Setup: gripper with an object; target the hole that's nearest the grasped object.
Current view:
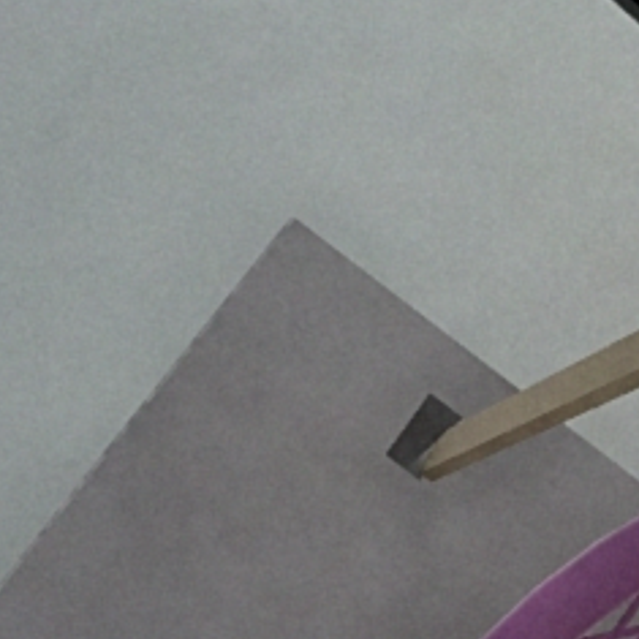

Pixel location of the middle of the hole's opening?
[424, 436]

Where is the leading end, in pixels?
[434, 457]

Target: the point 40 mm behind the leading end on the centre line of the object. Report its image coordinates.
[613, 371]

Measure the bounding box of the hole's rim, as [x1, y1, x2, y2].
[385, 392, 463, 480]

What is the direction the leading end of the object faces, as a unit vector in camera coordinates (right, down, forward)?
[-0.39, 0.15, 0.91]

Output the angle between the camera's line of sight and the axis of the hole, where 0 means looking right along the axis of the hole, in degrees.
23°

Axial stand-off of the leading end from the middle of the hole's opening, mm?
2 mm

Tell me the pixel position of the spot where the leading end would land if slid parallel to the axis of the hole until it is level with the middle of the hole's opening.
[426, 464]

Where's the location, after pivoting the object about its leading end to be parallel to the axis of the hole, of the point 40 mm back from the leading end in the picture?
[610, 311]

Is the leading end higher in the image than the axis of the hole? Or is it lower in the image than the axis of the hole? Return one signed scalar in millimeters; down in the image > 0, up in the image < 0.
3

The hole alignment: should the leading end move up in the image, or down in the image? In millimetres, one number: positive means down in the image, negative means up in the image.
-3

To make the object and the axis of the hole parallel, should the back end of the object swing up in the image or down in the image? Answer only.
Up

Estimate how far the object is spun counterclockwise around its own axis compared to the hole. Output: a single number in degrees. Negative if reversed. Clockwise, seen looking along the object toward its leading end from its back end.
2

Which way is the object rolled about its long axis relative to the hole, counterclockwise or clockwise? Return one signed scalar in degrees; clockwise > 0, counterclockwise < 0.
-2
